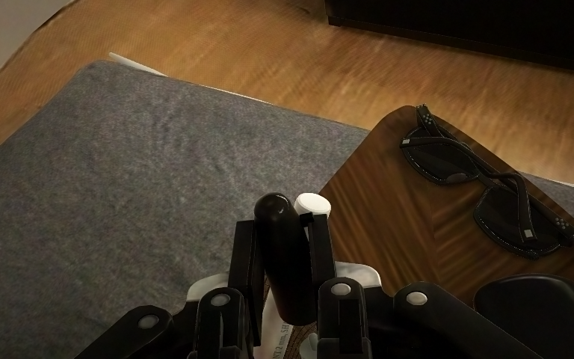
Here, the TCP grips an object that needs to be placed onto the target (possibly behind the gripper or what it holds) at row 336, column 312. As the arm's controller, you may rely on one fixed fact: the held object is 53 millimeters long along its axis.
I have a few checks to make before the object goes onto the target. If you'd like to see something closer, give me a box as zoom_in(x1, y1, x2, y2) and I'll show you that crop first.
zoom_in(220, 219, 360, 359)
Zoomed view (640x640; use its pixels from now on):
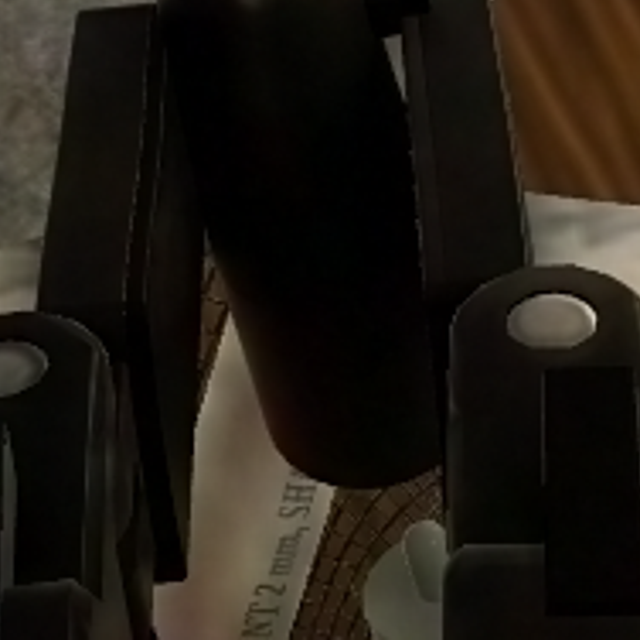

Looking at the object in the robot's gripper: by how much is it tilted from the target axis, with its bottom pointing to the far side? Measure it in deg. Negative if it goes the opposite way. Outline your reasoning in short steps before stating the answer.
If it were straight, the object would be seen about 30° from end-on
It's seen about 40° from end-on
Its tail end leans 40 - 30 = 10° to the far side, so its bottom points to the near side
So: -10

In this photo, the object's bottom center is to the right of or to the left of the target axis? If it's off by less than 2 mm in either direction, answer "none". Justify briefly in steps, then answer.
Bottom at [376, 395], target at [423, 535]
Gap along the axis ≈ 24.9 mm
Pushed straight on, it lands at [425, 533]
Its miss has a component of 2.6 px right
Scale that way ≈ 11.35 px/mm
Offset = 2.6 / 11.35 = 0.2 mm
So: none

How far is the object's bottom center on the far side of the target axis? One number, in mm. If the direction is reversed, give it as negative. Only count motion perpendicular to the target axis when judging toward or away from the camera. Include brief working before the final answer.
Bottom at [376, 395], target at [423, 535]
Gap along the axis ≈ 24.9 mm
Pushed straight on, it lands at [425, 533]
Its miss has a component of 0.9 px to the far side
Scale that way ≈ 10.49 px/mm
Offset = 0.9 / 10.49 = 0.1 mm
So: 0.1
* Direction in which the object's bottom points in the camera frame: [0.21, 0.76, 0.61]
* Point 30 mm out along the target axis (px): [363, 365]
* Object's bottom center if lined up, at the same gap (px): [374, 396]
